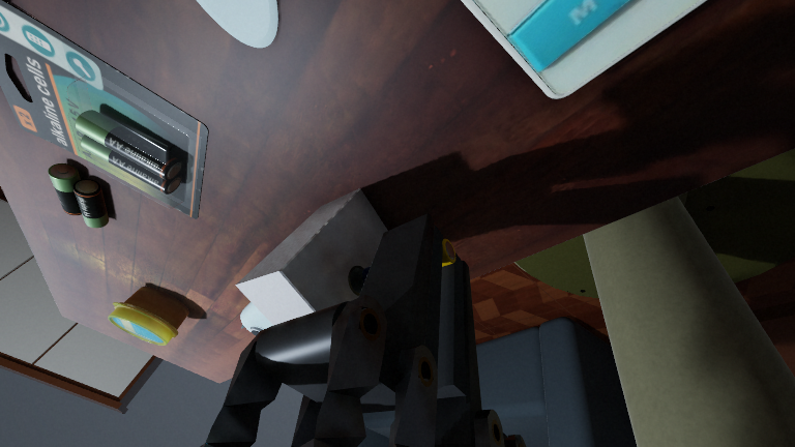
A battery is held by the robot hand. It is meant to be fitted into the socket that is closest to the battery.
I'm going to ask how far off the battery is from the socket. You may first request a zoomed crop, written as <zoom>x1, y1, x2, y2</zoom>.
<zoom>310, 220, 420, 330</zoom>
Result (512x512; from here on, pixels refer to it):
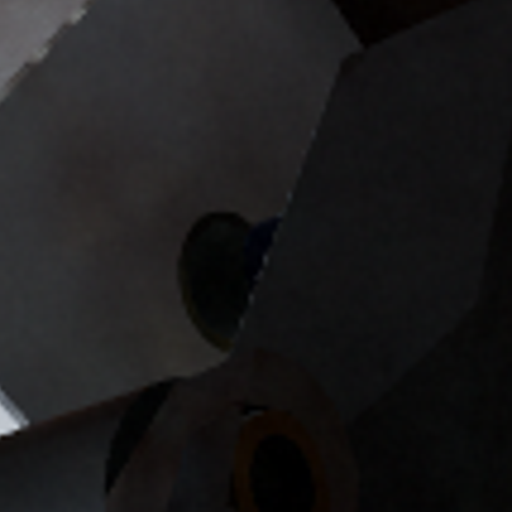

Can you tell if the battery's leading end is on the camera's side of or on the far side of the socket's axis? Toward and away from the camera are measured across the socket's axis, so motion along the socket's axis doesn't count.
far side

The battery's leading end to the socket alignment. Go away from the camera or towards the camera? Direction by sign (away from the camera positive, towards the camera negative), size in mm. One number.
-2.3

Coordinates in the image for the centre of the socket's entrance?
(229, 280)

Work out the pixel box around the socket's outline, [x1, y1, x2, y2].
[188, 223, 268, 338]

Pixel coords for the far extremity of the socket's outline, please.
(266, 272)

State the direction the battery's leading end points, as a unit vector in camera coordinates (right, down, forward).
[-0.81, 0.35, 0.48]

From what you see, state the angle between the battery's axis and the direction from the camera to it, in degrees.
52

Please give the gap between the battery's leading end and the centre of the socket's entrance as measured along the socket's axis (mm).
2.6

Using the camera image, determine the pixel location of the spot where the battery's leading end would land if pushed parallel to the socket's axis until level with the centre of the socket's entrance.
(245, 278)
